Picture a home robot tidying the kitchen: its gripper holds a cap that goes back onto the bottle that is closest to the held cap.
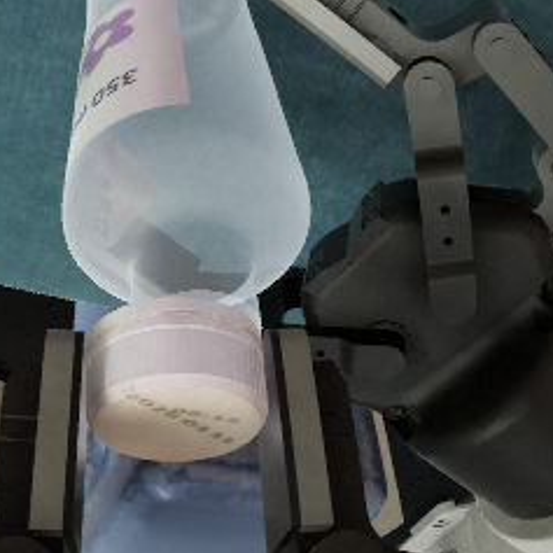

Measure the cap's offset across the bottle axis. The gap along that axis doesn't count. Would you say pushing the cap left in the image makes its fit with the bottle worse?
Yes

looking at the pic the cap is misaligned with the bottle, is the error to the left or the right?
to the left

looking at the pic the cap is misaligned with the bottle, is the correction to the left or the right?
to the right

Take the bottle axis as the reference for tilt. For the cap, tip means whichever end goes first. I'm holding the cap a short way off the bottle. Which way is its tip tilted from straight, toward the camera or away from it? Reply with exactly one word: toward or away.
toward
